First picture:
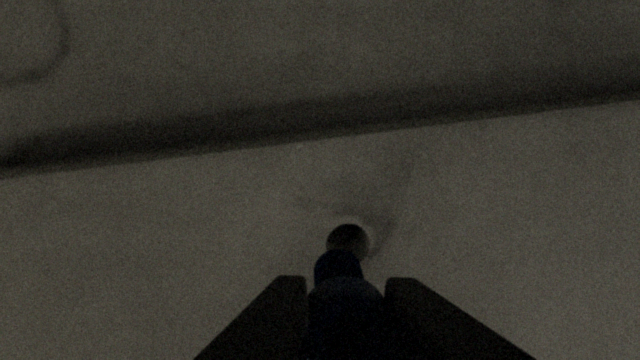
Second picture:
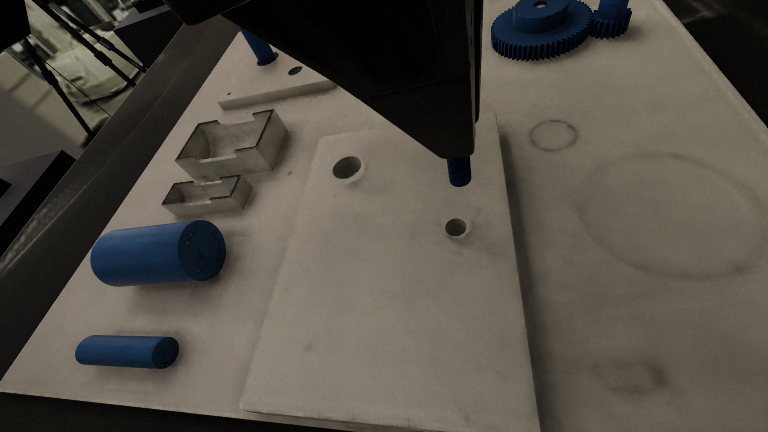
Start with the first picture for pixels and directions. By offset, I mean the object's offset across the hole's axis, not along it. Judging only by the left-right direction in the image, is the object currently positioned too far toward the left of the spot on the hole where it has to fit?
Yes
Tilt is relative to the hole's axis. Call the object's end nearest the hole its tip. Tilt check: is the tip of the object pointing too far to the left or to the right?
right
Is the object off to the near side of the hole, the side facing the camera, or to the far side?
near
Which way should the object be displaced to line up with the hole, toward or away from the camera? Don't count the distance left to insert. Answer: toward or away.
away
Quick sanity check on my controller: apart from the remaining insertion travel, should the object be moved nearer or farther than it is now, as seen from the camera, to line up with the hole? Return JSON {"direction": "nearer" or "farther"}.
{"direction": "farther"}
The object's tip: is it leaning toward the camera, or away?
away
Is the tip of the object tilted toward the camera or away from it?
away
